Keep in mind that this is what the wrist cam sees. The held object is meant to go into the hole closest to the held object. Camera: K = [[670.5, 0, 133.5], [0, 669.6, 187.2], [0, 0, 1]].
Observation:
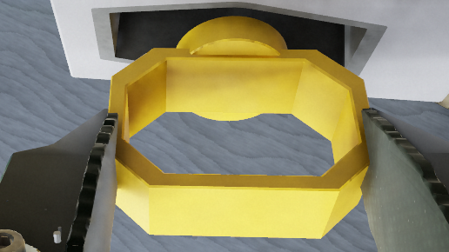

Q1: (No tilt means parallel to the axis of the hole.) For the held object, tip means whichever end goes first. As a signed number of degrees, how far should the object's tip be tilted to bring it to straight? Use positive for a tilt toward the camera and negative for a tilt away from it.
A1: +16.7°

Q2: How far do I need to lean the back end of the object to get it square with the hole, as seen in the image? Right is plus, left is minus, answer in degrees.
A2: -4.7°

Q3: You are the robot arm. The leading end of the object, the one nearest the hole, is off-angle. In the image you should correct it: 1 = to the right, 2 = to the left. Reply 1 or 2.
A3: 1

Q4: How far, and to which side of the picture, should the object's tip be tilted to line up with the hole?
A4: 4.7° to the right
